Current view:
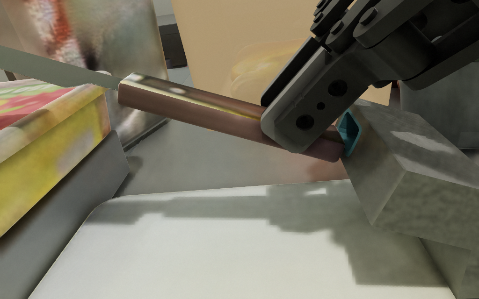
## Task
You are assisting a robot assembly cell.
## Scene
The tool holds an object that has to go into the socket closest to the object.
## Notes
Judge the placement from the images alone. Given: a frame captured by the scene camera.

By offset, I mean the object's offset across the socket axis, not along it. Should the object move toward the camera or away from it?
toward
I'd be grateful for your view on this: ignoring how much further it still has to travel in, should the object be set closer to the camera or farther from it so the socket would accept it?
closer
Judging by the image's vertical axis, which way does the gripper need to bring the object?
Up
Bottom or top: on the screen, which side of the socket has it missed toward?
bottom
